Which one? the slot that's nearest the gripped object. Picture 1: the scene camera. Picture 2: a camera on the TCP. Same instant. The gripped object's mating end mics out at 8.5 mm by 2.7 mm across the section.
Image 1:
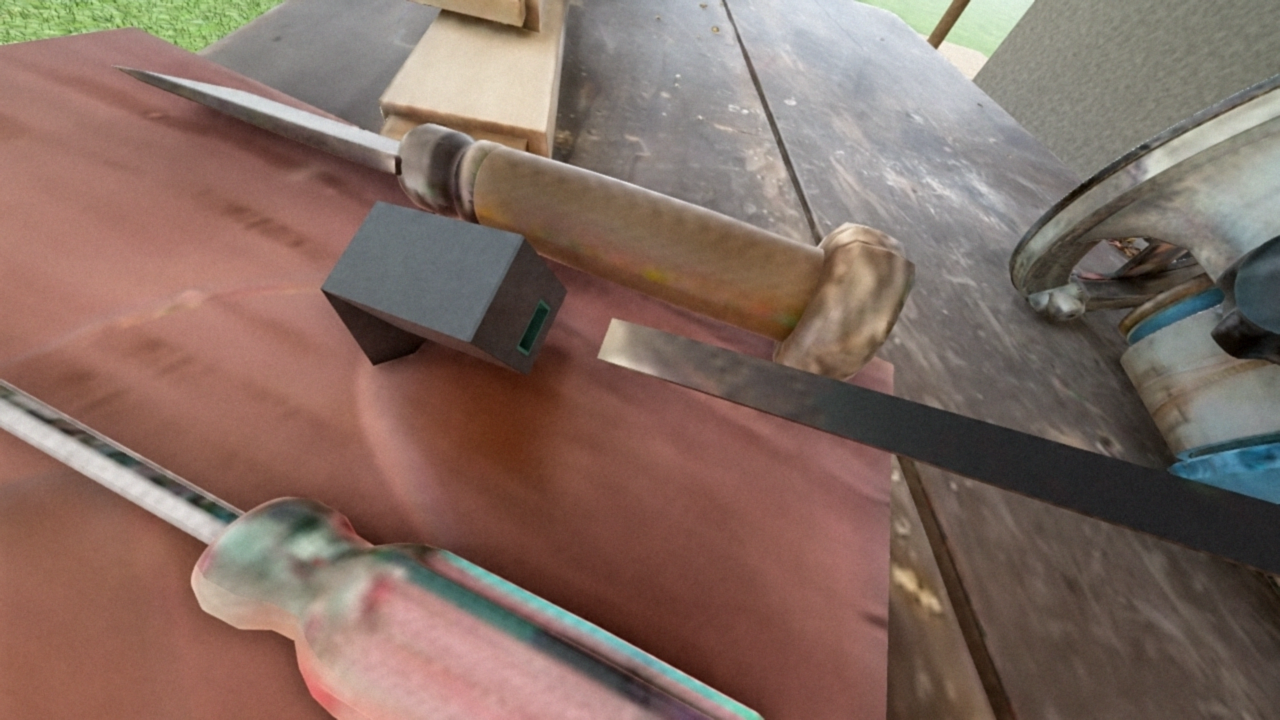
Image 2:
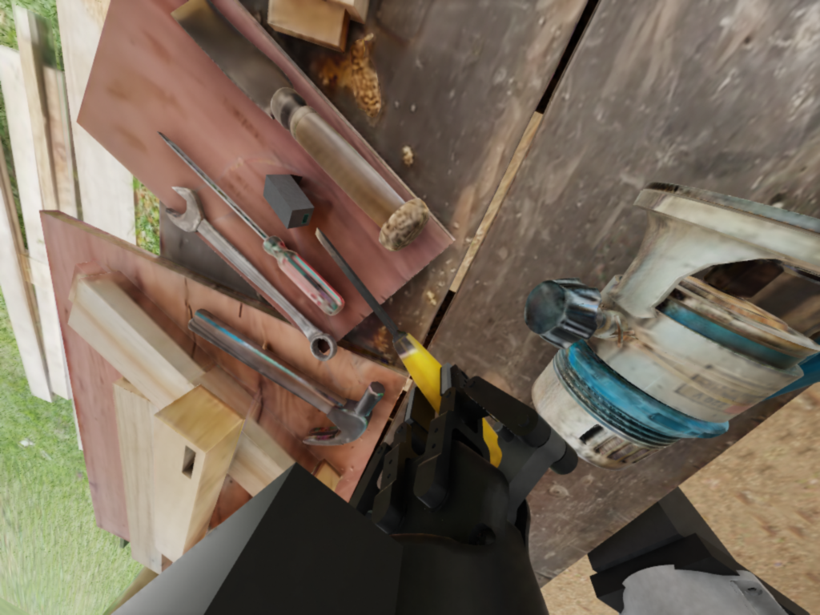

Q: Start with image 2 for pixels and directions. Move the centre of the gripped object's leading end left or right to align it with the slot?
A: left
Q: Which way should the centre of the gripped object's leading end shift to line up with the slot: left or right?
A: left
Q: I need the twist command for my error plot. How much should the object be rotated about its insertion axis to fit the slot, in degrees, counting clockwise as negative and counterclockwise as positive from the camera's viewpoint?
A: -4°
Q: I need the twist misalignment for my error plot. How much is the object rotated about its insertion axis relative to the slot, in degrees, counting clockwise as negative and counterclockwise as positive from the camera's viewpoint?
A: 4°
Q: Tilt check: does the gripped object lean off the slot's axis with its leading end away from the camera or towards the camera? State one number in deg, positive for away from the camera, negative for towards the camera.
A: 0
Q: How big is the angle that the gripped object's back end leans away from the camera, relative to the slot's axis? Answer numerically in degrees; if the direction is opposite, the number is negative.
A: 0
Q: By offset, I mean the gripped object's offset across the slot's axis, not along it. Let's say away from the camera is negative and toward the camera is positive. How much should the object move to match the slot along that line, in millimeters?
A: -1.8 mm
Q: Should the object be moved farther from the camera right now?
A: Yes
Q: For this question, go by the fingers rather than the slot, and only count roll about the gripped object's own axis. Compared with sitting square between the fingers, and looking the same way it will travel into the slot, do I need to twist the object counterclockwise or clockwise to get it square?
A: clockwise
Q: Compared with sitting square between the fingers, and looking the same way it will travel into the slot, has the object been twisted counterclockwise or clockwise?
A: counterclockwise
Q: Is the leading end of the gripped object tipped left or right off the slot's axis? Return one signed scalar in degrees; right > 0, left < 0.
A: -2
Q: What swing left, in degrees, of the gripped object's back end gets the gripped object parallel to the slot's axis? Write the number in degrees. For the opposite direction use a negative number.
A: +2
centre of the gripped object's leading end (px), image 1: (605, 338)
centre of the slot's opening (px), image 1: (534, 327)
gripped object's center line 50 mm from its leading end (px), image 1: (883, 422)
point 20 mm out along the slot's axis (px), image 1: (620, 355)
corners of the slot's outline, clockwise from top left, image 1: (540, 302), (548, 310), (528, 352), (518, 345)
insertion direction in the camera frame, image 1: [-0.91, -0.29, 0.31]
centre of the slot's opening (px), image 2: (305, 218)
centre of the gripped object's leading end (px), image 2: (316, 230)
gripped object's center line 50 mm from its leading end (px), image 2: (351, 275)
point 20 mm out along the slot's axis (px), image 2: (318, 236)
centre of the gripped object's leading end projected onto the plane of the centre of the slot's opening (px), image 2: (306, 216)
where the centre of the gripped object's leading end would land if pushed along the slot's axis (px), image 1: (539, 317)
